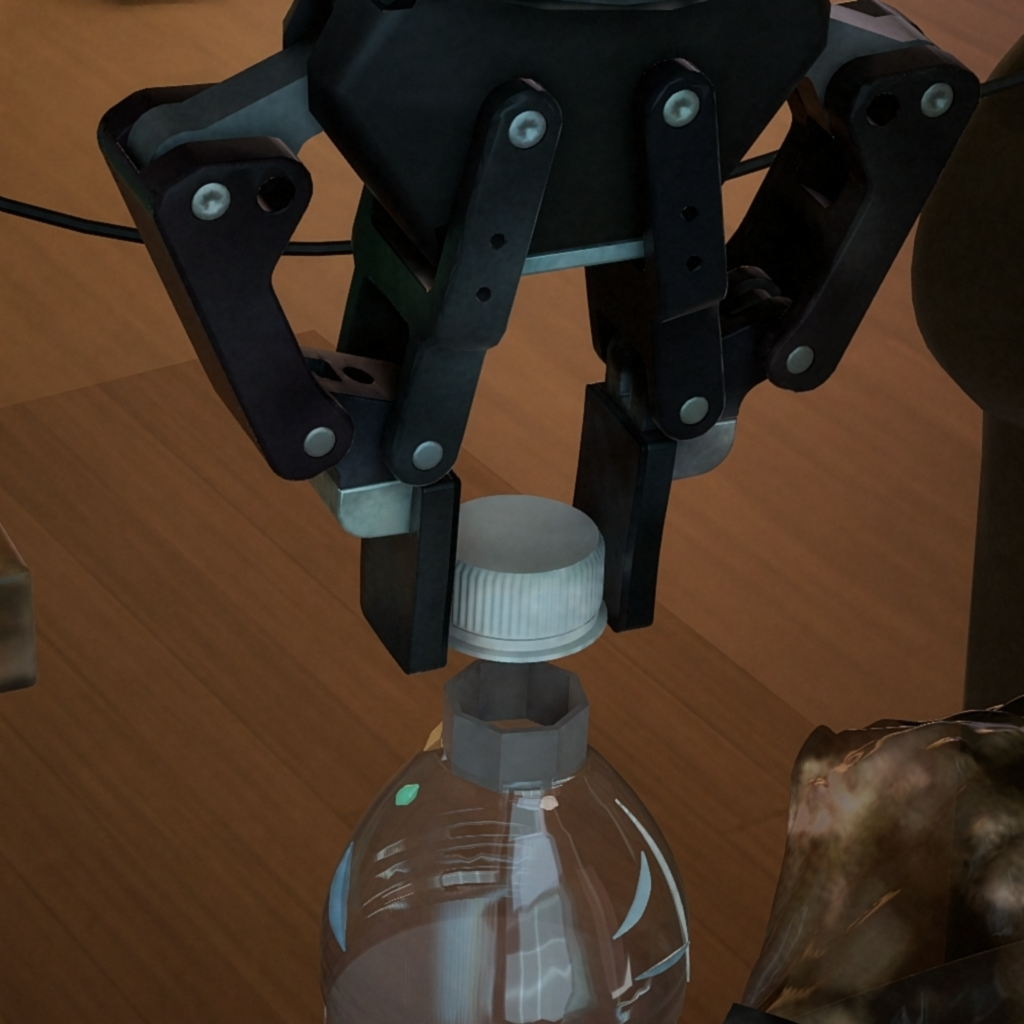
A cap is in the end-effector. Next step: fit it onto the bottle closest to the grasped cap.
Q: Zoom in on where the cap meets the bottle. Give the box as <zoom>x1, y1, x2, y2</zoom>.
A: <zoom>380, 440, 720, 780</zoom>
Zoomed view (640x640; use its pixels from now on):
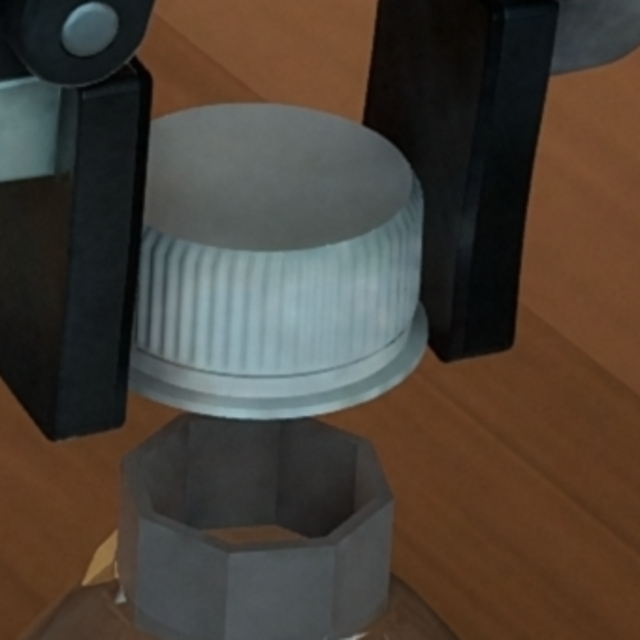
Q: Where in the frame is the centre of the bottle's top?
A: (256, 478)
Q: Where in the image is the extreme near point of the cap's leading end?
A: (248, 421)
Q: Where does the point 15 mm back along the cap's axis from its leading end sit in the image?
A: (258, 181)
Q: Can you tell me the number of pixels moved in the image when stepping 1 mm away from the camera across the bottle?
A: 6.2
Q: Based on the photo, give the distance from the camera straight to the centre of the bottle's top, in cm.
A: 56.8 cm
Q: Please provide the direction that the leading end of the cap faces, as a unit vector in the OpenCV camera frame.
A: [-0.03, 0.88, 0.48]
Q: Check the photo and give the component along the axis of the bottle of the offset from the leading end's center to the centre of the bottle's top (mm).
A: 13.3 mm
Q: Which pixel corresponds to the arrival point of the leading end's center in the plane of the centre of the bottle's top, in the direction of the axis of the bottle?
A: (246, 459)
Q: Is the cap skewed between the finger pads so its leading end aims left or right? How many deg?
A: 0°
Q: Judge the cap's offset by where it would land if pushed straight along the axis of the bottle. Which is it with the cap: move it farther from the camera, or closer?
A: Move it closer to the camera, 3.1 mm.
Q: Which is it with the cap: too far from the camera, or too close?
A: Too far from the camera, 3.1 mm.
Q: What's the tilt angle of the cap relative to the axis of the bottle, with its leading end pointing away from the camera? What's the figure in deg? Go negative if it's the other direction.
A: -1
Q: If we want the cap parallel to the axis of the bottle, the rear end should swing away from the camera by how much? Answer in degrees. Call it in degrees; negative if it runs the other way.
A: -1
